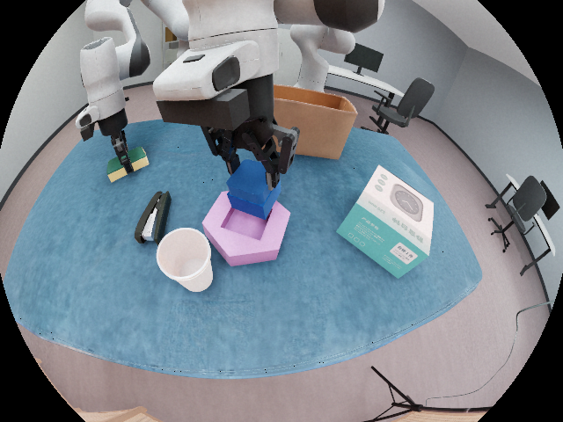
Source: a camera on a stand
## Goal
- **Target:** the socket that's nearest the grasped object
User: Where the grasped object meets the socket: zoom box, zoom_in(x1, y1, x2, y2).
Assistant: zoom_in(170, 150, 300, 280)
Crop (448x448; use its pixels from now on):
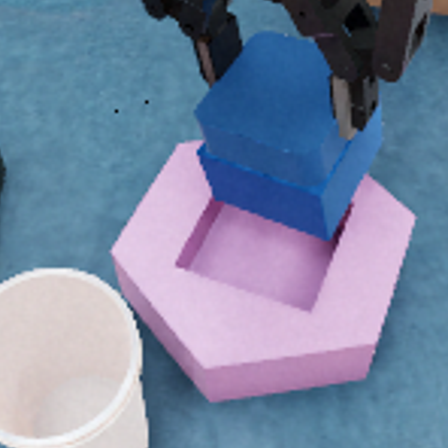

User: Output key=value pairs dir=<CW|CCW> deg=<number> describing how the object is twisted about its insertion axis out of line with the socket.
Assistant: dir=CW deg=8

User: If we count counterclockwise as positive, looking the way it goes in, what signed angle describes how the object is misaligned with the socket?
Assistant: -8°

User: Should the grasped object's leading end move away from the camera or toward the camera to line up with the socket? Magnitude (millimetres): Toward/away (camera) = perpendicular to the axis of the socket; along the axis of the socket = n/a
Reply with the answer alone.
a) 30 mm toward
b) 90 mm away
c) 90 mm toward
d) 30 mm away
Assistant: a

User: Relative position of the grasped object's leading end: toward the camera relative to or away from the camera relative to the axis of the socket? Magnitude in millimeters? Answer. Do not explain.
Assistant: Away, 30 mm

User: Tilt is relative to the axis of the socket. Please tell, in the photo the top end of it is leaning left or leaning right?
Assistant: left

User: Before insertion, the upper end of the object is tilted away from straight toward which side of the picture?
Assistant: Left

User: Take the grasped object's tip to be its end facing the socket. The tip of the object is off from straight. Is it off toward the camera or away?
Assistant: away
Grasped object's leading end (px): [299, 169]
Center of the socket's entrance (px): [267, 233]
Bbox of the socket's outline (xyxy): [172, 164, 354, 313]
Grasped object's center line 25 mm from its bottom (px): [292, 138]
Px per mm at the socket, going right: 2.0
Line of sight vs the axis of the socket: 37°
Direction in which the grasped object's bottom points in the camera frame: [0.03, 0.55, 0.84]

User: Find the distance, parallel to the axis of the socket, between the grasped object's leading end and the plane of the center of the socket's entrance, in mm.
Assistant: Can't tell exactly at this size: roughly 0 to 29 mm. A closer look would help.
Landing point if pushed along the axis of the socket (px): [297, 189]
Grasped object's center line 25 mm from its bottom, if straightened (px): [302, 134]
